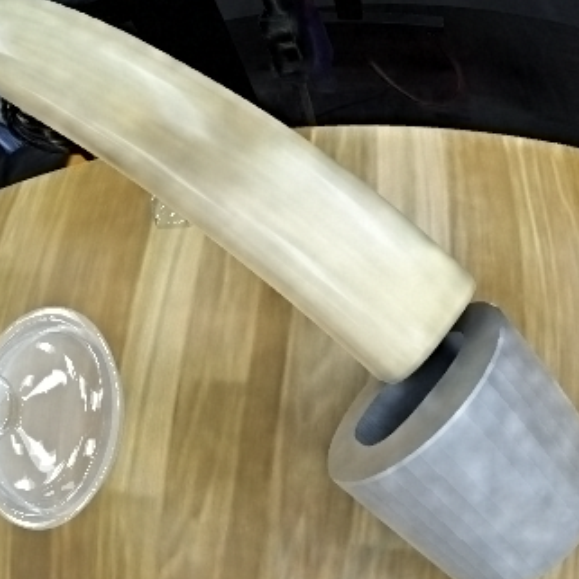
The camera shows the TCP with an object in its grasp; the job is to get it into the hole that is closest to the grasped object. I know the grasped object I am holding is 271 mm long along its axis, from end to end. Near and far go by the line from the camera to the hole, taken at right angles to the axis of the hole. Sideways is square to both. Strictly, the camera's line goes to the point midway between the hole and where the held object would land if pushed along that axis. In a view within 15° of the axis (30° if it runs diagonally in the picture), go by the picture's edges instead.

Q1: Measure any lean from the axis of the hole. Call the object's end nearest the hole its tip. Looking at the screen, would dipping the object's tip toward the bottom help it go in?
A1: Yes
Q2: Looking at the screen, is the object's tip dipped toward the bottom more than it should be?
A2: No
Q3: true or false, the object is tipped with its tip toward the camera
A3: true
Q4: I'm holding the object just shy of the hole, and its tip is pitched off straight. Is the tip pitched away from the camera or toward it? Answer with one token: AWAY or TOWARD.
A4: TOWARD
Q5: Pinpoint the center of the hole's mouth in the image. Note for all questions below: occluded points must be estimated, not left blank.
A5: (407, 385)
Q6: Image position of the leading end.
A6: (431, 333)
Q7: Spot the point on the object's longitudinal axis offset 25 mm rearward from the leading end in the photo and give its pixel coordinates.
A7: (334, 247)
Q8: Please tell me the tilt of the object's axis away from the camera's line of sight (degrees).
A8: 75
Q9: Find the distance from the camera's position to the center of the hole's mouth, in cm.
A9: 8.2 cm
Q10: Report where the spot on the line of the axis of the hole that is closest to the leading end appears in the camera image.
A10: (399, 377)
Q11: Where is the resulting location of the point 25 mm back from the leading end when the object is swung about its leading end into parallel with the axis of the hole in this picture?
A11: (338, 244)
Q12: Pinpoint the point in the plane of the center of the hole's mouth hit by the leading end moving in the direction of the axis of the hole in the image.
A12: (438, 341)
